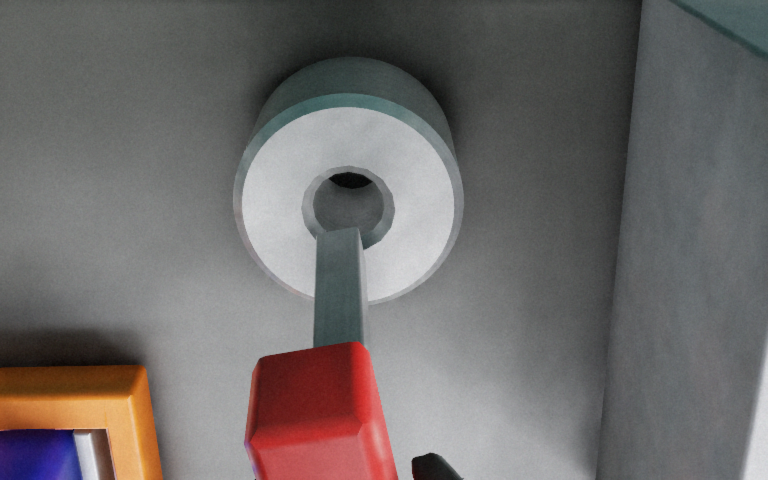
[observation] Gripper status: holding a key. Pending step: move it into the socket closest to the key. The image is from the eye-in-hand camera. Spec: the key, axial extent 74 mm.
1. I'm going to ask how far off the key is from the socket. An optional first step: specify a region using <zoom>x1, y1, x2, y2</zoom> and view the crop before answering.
<zoom>210, 110, 460, 360</zoom>
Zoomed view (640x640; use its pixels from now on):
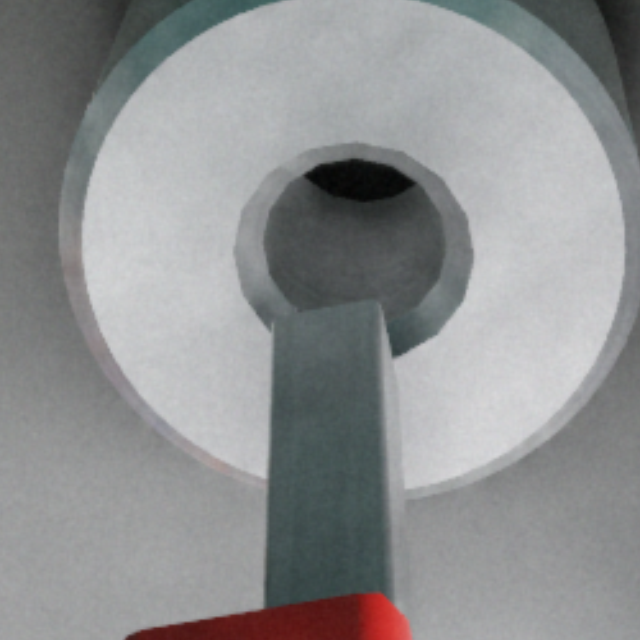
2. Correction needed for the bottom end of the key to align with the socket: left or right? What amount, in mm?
right, 0.8 mm
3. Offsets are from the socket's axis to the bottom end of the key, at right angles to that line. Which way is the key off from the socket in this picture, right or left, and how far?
Left, 0.8 mm
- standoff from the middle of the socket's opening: 5.4 mm
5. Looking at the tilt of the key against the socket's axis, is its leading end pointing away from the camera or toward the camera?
toward
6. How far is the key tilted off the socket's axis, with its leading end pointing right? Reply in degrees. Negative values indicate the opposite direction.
-3
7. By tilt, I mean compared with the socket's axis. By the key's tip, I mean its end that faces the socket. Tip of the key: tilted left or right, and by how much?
Left by 3°
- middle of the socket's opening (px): (353,255)
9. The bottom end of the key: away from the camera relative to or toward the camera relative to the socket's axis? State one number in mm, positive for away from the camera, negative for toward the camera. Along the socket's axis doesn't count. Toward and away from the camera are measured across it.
+5.3
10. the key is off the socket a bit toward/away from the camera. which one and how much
away, 5.3 mm
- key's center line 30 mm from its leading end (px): (339,603)
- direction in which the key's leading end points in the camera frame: [-0.05, -0.51, 0.86]
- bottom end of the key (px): (335,350)
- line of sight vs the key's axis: 31°
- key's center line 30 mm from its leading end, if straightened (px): (316,560)
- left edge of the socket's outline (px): (242,245)
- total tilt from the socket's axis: 7°
